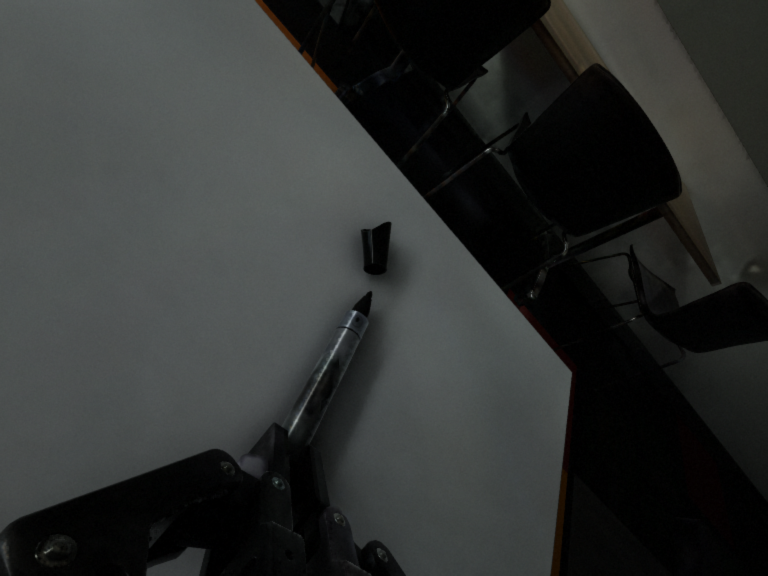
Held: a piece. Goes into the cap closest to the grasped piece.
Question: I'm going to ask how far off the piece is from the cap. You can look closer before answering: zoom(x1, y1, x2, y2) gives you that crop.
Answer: zoom(330, 240, 430, 340)
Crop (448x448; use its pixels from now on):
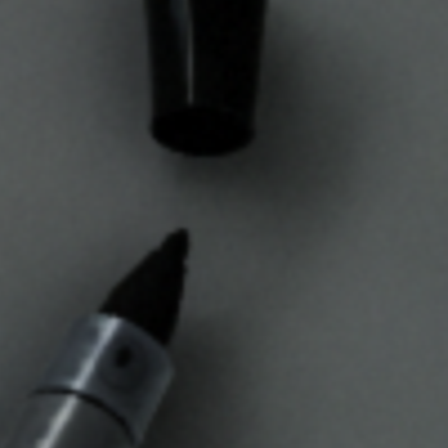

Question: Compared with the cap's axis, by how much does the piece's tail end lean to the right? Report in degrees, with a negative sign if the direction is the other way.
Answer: -19

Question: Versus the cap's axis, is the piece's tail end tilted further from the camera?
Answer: No

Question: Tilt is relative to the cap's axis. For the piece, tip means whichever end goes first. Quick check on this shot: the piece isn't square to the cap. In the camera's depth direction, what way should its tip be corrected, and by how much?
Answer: Toward the camera, 14°
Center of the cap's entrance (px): (202, 131)
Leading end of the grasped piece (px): (184, 230)
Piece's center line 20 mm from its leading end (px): (130, 333)
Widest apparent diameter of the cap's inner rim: 91 px
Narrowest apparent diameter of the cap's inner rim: 46 px
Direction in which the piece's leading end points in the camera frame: [0.34, -0.69, 0.64]

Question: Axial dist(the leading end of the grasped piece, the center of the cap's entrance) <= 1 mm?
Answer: No
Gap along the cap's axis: 17 mm
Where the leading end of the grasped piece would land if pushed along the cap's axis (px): (190, 130)
